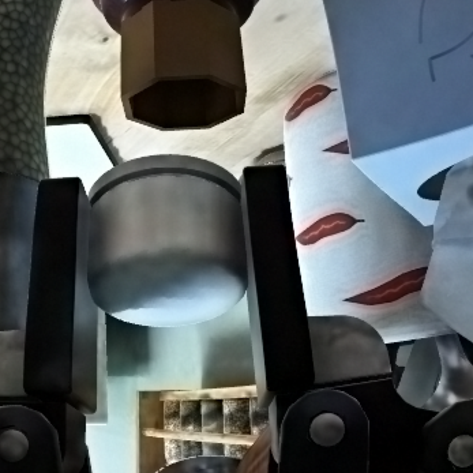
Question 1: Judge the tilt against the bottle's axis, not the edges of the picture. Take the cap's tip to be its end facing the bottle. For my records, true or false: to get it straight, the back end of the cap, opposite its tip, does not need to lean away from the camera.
False

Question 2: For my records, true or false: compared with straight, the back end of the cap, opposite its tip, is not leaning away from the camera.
True

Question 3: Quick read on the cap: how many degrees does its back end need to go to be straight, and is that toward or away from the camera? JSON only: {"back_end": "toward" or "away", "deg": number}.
{"back_end": "away", "deg": 19.7}

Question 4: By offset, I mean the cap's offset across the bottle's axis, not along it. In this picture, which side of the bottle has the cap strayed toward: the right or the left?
It has strayed toward the left.

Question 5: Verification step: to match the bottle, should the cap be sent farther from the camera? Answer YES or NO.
NO

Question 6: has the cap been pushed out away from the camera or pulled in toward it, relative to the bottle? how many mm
pushed out away from the camera, 9 mm
